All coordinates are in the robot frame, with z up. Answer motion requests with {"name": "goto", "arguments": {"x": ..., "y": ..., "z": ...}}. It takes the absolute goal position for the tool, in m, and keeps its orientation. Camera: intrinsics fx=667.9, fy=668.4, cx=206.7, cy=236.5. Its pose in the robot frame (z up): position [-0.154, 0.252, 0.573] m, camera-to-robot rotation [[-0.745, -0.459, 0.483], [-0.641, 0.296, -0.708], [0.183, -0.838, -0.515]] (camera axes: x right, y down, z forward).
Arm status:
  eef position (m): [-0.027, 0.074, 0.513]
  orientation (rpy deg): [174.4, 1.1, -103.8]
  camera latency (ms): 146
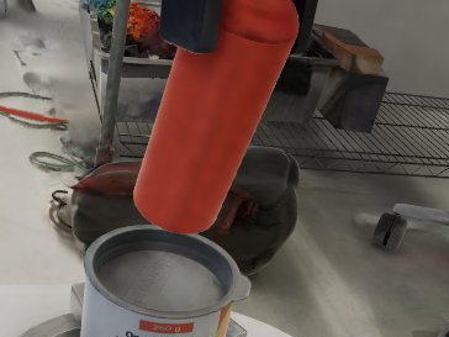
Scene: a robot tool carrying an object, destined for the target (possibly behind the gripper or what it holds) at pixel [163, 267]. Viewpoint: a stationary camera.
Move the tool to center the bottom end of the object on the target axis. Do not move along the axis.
{"name": "goto", "arguments": {"x": -0.027, "y": 0.074, "z": 0.513}}
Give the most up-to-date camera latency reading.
146 ms
